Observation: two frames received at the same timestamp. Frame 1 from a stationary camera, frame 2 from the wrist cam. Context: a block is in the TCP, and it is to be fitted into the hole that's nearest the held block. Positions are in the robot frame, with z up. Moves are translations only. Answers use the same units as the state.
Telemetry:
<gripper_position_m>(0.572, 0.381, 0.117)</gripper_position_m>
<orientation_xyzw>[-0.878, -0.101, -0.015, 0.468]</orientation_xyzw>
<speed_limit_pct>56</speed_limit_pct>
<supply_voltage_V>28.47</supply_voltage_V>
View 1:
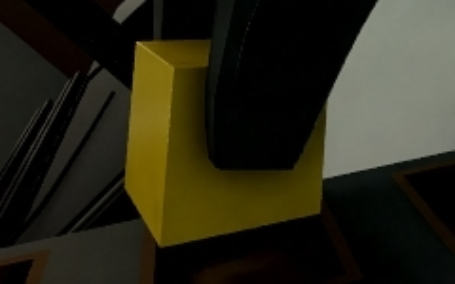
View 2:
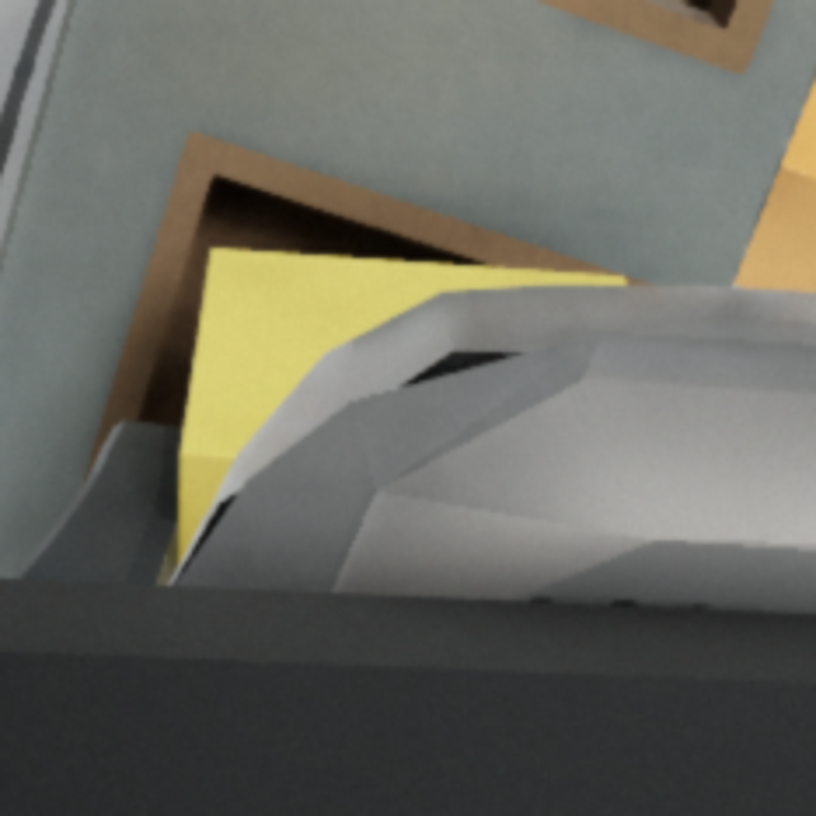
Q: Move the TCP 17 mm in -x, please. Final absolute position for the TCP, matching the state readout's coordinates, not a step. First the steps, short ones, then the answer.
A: Now at (0.572, 0.381, 0.117)
Move by (-0.017, 0.000, 0.000)
x: 0.572 - 0.017 = 0.555
y: 0.381 + 0.000 = 0.381
z: 0.117 + 0.000 = 0.117
Answer: (0.555, 0.381, 0.117)
